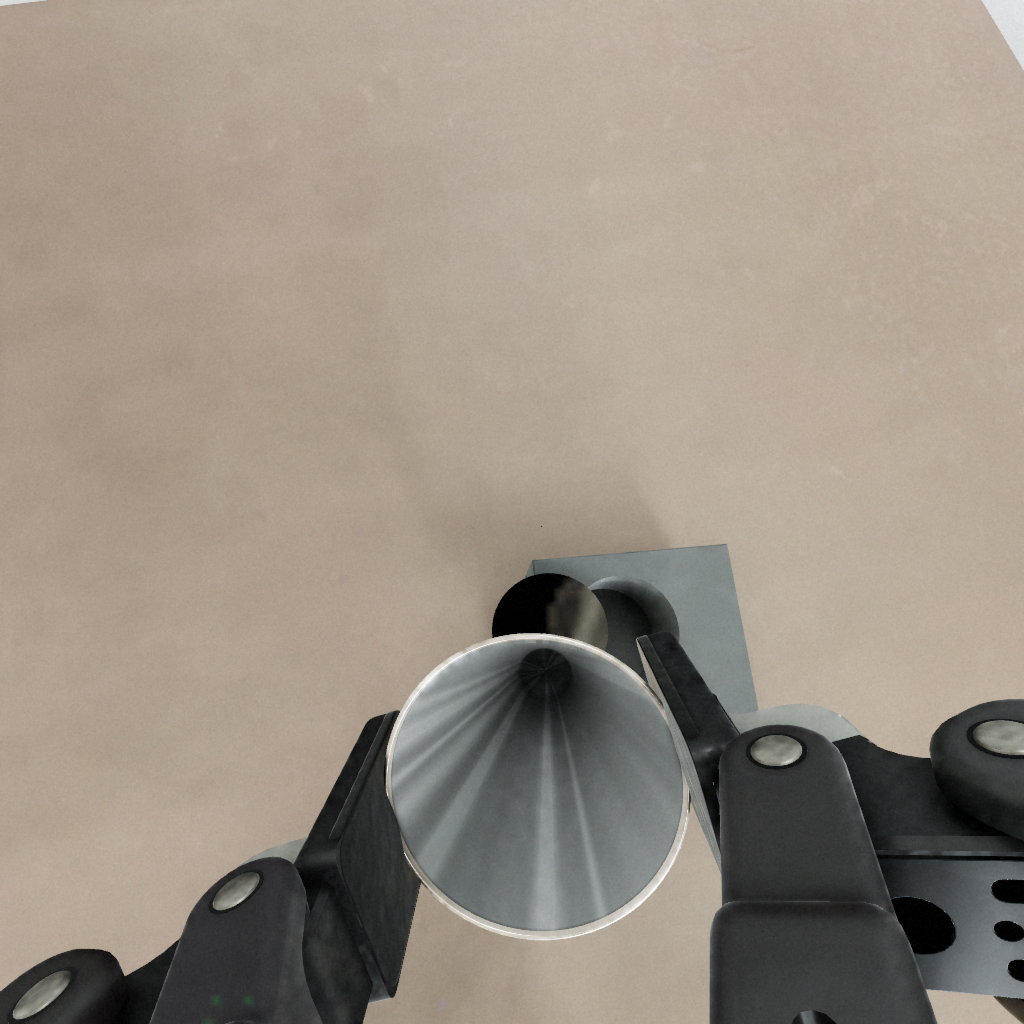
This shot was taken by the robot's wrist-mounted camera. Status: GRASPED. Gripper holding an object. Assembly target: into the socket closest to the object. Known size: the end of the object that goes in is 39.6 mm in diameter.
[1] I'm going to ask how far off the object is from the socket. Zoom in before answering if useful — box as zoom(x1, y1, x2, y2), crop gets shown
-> zoom(250, 250, 880, 880)
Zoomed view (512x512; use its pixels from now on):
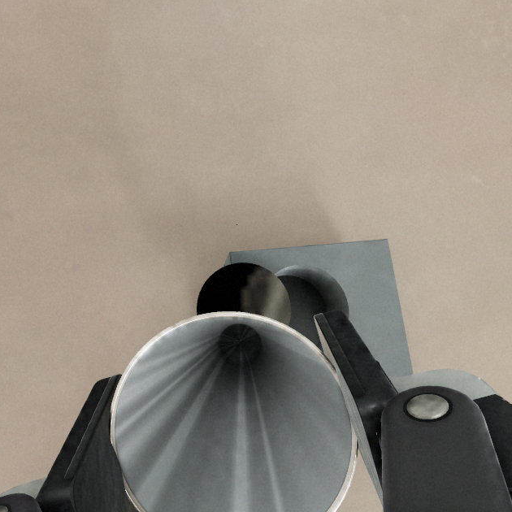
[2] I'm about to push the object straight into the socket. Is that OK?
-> No. Swing the object's back end 7 degrees to the right and 15 degrees toward the top of the picture, pivoting on its leading end. Move the object 28.9 mm to the right and 0.7 mm toward the top of the picture. Then guide it straight in.
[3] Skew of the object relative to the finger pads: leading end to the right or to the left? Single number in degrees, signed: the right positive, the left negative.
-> 0
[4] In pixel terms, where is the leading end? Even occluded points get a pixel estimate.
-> (243, 309)
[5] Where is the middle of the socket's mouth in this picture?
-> (303, 310)
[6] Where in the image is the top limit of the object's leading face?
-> (242, 262)
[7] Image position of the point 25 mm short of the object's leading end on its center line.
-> (242, 323)
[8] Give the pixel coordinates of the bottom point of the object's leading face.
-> (244, 356)
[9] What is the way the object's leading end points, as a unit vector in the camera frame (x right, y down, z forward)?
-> [0.08, -0.01, 1.00]
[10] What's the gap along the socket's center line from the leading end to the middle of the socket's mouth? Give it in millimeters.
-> Can't tell exactly from nearly end-on: about 0 to 20 mm. A side view would help.
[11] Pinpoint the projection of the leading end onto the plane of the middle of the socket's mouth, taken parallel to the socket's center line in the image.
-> (240, 311)
